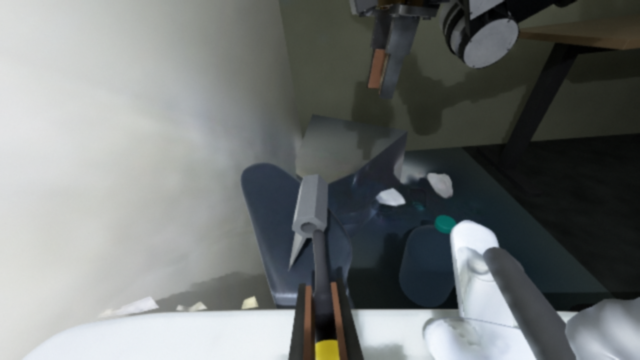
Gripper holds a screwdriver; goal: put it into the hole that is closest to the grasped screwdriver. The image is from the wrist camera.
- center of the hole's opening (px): (309, 228)
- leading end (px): (317, 231)
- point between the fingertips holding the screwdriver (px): (322, 293)
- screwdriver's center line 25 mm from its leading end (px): (320, 261)
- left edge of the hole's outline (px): (300, 227)
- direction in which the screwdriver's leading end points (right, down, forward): [-0.07, -0.62, 0.78]
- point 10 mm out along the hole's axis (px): (307, 239)
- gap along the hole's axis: 1.1 mm
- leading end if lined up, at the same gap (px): (308, 229)
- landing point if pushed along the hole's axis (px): (318, 229)

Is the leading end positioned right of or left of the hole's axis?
right

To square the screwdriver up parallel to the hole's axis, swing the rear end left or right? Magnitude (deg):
7° left

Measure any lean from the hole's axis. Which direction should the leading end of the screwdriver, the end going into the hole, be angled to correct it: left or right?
right
